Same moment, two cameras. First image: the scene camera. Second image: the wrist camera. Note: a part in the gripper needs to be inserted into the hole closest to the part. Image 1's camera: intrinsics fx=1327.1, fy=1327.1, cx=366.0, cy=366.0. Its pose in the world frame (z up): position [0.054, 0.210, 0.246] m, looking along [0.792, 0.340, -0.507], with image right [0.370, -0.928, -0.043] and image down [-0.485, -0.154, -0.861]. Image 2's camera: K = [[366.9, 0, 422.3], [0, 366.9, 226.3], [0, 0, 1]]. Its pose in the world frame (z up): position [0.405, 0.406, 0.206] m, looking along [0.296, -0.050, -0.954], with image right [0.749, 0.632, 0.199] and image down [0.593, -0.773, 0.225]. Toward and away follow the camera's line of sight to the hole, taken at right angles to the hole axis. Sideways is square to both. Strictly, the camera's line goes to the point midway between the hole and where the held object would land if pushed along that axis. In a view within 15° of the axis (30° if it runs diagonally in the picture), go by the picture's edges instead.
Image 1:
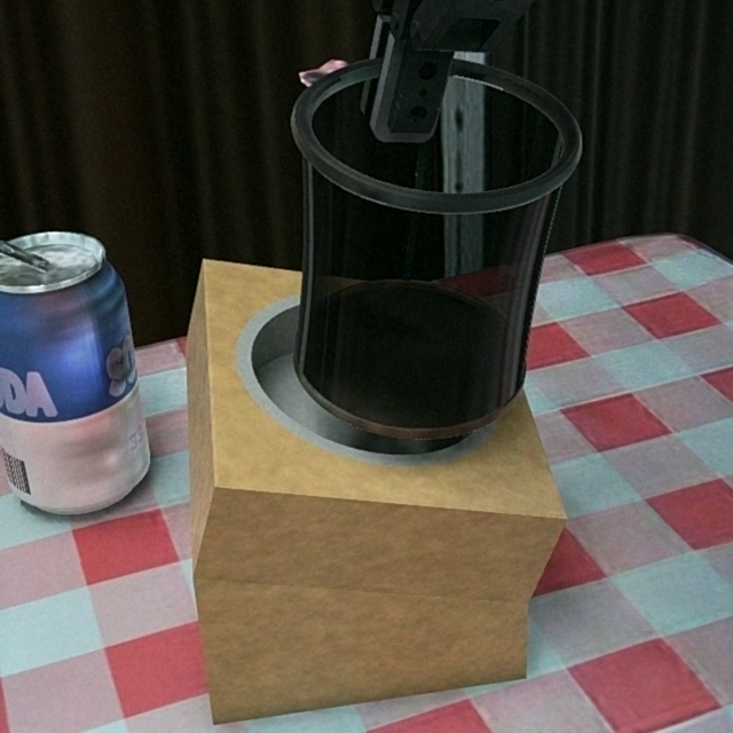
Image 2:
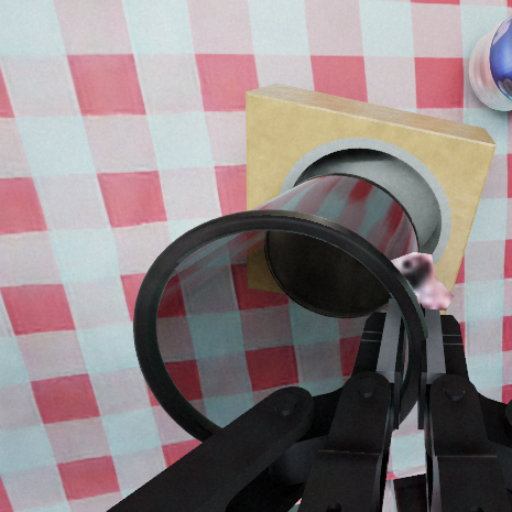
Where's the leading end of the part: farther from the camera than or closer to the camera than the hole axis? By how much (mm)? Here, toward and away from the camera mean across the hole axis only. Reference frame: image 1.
5 mm closer
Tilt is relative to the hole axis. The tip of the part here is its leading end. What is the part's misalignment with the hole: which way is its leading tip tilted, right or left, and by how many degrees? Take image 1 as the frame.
Right, 9 degrees
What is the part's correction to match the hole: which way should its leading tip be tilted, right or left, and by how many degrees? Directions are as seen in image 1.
Left, 9 degrees
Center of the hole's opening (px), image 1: (369, 372)
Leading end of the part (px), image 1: (409, 358)
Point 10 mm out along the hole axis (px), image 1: (375, 351)
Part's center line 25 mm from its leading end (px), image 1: (415, 303)
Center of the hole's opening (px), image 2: (365, 223)
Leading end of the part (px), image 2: (343, 248)
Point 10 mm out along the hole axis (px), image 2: (362, 231)
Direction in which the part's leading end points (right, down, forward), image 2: [0.00, -0.28, 0.96]
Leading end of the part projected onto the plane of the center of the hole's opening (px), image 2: (348, 235)
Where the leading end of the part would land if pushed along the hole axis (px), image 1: (398, 390)
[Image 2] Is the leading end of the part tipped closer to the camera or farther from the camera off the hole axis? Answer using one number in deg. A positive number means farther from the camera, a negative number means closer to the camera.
10
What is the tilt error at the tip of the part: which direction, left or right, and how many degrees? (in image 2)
Right, 4°
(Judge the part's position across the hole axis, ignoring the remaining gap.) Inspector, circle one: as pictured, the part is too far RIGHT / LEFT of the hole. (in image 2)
Left
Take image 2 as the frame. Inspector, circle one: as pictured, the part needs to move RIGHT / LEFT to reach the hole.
Right
